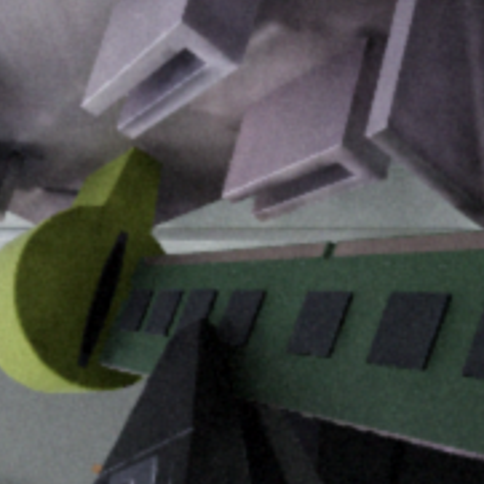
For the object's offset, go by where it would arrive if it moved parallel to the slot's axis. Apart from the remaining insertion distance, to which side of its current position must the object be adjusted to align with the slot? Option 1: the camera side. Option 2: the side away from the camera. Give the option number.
1
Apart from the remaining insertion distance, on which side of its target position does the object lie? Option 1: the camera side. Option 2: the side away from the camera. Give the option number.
2
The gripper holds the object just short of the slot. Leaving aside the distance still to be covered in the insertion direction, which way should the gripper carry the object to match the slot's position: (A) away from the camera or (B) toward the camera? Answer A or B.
B
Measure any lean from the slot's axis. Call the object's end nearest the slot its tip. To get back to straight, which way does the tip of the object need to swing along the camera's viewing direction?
Toward the camera
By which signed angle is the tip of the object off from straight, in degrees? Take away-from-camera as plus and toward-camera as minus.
+6°
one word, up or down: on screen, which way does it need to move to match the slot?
up
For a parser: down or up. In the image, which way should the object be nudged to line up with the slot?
up
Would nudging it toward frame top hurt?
No
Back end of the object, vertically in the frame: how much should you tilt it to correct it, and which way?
8°, up
